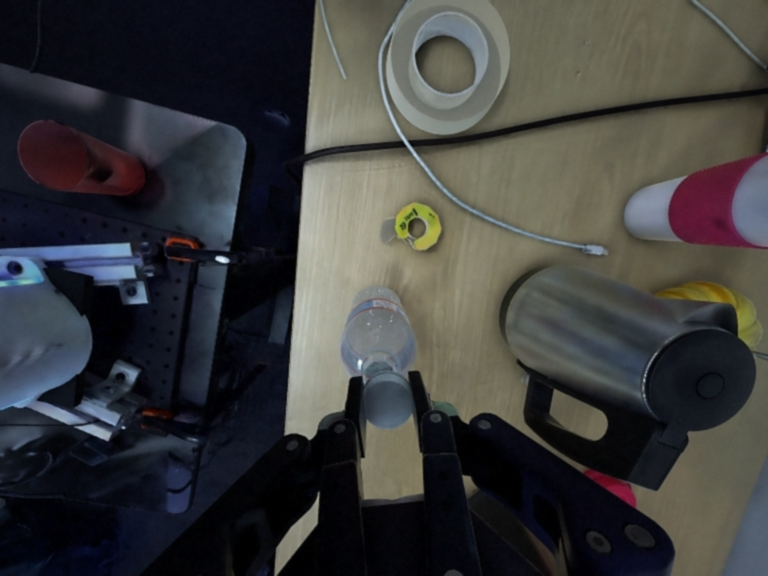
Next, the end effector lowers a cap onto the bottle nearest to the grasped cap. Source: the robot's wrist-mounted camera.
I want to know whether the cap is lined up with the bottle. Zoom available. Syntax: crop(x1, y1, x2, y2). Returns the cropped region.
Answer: crop(330, 340, 430, 440)
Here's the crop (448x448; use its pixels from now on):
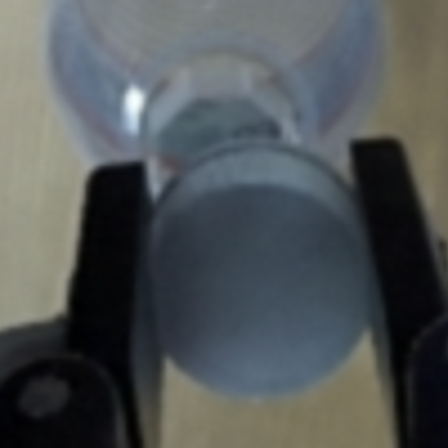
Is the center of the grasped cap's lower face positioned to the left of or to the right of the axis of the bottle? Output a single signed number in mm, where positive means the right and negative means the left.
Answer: +4
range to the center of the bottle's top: 19.7 cm
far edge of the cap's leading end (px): (263, 355)
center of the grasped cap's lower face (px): (257, 246)
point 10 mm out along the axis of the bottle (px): (222, 191)
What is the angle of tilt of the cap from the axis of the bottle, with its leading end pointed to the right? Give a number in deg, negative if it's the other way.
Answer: +1
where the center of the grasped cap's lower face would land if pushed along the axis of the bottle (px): (248, 152)
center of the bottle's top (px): (221, 157)
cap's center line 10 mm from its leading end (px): (258, 283)
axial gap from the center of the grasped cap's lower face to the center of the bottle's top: 26 mm
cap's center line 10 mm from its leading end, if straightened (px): (261, 291)
